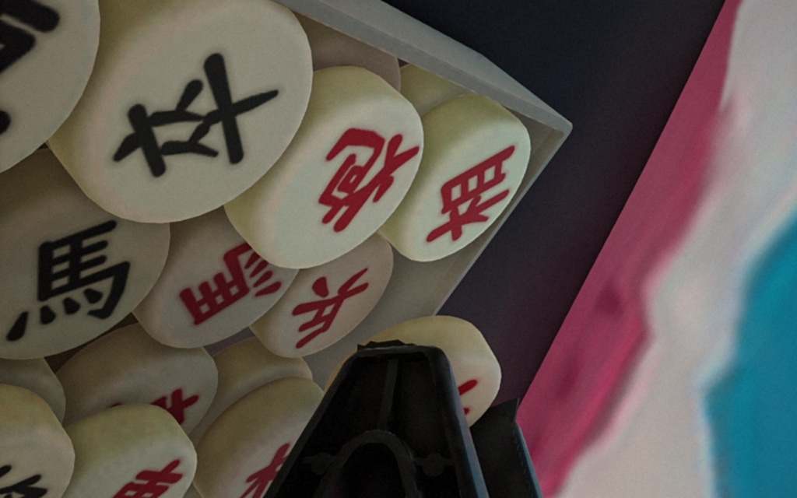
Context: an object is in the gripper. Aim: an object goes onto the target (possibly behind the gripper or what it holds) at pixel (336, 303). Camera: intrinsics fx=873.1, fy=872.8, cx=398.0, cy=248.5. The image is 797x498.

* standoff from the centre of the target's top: 17.2 mm
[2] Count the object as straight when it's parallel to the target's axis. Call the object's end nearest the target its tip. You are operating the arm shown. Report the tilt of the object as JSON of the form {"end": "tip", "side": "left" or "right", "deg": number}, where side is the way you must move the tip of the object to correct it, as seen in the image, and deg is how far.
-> {"end": "tip", "side": "left", "deg": 14}
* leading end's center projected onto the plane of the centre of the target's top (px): (333, 295)
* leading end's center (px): (400, 368)
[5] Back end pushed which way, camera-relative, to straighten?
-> Away from the camera.
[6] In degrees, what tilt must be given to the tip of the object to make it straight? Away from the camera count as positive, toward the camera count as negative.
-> -9°
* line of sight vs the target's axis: 62 degrees
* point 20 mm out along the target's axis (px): (413, 387)
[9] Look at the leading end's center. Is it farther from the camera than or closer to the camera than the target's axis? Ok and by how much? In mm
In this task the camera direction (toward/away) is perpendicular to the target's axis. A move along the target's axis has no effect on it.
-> closer, 2.6 mm
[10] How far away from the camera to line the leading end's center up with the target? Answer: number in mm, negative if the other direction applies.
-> 2.6
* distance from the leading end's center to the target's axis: 2.6 mm
